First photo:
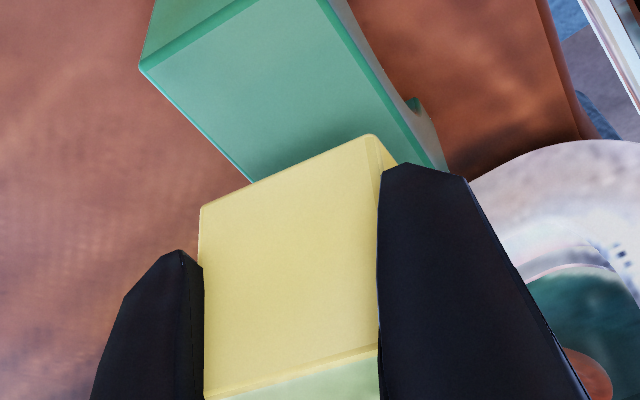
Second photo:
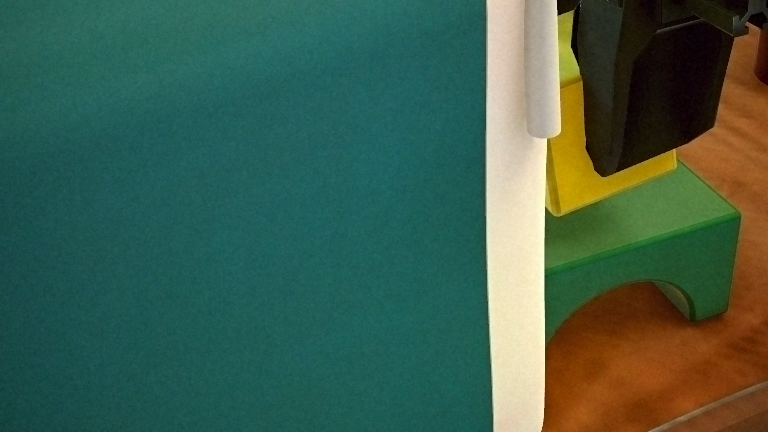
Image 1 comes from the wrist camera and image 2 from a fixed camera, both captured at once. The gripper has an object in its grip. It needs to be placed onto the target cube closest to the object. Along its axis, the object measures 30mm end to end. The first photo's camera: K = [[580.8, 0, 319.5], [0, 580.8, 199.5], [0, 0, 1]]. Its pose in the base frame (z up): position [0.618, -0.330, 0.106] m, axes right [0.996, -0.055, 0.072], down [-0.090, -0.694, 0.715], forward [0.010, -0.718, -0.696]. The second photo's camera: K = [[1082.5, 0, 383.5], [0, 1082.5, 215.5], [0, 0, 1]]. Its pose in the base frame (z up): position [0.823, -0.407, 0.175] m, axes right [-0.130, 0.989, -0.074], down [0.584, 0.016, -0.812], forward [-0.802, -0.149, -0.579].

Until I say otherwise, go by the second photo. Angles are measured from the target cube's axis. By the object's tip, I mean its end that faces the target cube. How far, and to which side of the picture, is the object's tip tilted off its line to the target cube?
8° to the right
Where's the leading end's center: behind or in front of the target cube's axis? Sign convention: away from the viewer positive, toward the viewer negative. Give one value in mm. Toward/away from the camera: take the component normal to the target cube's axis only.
0
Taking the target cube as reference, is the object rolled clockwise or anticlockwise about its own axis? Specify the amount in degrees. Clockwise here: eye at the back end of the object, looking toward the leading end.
1 degree clockwise
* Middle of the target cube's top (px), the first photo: [323, 153]
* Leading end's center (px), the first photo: [328, 215]
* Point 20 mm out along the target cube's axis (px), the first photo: [333, 241]
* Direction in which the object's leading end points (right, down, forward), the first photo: [-0.08, -0.81, 0.59]
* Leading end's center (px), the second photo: [584, 164]
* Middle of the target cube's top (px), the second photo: [590, 213]
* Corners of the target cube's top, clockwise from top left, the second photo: [440, 213], [670, 148], [745, 212], [495, 288]
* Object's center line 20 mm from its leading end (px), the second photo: [573, 84]
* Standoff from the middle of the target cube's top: 13 mm
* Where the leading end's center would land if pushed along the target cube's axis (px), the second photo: [582, 212]
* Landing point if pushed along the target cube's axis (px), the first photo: [322, 161]
